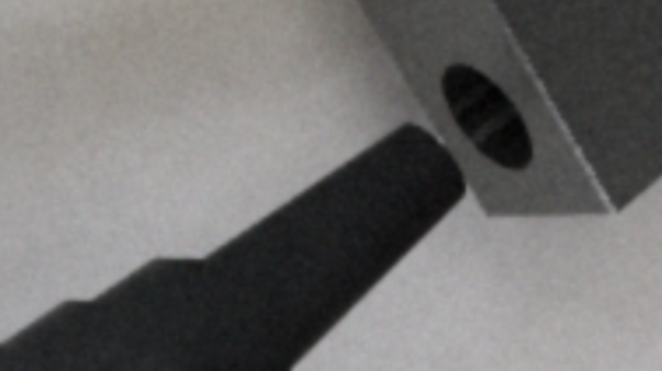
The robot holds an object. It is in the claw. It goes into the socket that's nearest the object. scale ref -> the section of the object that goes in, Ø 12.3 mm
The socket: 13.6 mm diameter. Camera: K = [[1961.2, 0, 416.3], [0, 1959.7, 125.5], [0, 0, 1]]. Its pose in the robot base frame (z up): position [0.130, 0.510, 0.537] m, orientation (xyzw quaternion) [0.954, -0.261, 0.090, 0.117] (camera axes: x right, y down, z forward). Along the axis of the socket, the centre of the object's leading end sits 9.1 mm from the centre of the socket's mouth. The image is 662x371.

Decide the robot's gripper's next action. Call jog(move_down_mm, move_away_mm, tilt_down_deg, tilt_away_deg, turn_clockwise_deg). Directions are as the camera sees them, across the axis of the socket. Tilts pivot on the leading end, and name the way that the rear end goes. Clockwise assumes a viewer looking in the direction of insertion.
jog(-0.2, 1.8, -1, 0, 0)
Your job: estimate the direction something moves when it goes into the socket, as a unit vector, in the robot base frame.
[0.94, 0.00, -0.33]
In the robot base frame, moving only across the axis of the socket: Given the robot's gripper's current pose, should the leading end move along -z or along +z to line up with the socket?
-z
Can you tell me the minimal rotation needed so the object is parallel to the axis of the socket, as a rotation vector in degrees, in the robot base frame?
[0, 0, -1]
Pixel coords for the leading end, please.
(431, 162)
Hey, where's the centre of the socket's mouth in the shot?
(486, 117)
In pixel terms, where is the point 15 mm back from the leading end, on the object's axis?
(326, 247)
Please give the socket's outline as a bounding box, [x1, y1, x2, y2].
[442, 63, 532, 170]
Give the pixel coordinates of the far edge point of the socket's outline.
(464, 134)
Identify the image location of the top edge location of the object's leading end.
(400, 123)
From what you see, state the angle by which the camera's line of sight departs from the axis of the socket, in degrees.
63
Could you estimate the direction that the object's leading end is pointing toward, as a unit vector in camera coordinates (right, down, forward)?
[0.71, -0.56, 0.42]
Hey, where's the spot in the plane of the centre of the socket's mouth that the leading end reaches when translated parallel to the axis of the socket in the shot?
(493, 114)
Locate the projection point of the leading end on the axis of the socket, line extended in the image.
(424, 165)
